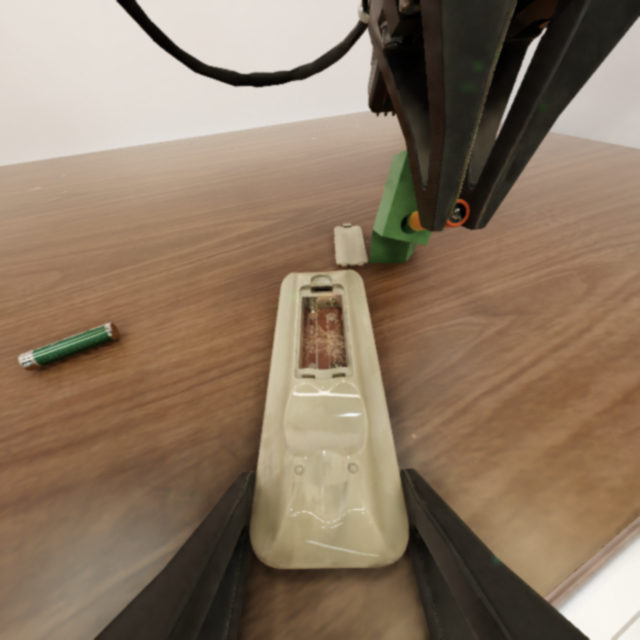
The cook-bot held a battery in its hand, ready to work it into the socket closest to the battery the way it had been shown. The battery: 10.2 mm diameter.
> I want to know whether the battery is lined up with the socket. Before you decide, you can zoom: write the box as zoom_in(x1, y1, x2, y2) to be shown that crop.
zoom_in(370, 160, 470, 260)
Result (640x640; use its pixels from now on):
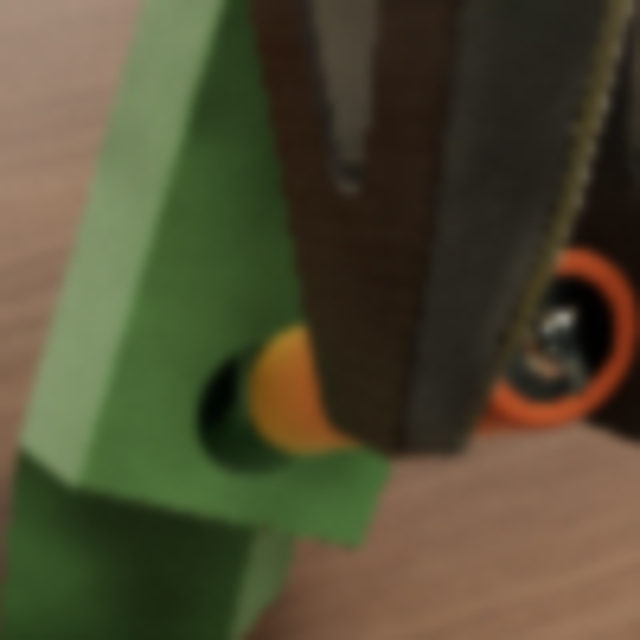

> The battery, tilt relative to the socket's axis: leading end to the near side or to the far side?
Far side

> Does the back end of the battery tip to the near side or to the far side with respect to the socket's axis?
Near side

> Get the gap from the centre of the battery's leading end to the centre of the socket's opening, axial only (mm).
4

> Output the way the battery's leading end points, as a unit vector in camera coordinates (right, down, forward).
[0.01, -0.30, 0.95]

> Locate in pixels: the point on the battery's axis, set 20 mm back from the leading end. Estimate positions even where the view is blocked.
(401,370)

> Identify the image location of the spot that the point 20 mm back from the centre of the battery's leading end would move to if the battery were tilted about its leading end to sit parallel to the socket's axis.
(395,418)

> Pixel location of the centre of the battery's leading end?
(306,390)

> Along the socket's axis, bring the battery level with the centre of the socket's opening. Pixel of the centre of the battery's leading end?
(292,385)

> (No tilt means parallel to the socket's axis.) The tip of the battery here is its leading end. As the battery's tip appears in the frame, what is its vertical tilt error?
Tip tilted down

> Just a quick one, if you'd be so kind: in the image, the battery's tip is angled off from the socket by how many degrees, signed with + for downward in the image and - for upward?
+9°

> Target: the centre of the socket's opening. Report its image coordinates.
(259,411)

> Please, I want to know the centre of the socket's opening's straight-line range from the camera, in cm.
16.1 cm

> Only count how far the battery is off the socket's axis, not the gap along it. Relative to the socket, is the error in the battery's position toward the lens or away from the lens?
Away from the lens

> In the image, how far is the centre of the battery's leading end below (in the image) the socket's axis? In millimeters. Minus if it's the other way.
-3

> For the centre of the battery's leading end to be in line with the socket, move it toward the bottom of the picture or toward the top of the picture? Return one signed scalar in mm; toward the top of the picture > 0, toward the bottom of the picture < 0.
-3

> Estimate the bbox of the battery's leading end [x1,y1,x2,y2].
[246, 325, 367, 452]
